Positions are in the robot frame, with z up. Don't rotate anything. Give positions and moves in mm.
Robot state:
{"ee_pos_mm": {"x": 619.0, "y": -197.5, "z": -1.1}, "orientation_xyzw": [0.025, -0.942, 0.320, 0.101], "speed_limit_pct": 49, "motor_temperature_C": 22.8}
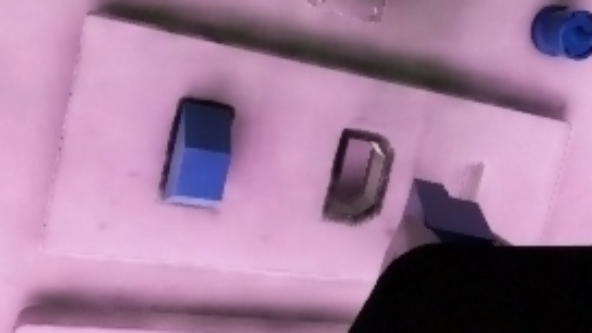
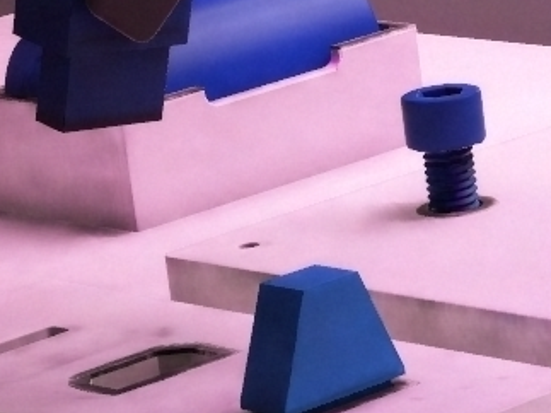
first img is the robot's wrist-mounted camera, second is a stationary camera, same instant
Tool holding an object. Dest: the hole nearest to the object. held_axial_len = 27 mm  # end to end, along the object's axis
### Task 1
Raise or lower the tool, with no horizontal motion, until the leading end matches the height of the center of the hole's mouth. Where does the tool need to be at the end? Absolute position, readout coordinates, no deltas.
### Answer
{"x": 619.0, "y": -197.5, "z": -36.5}
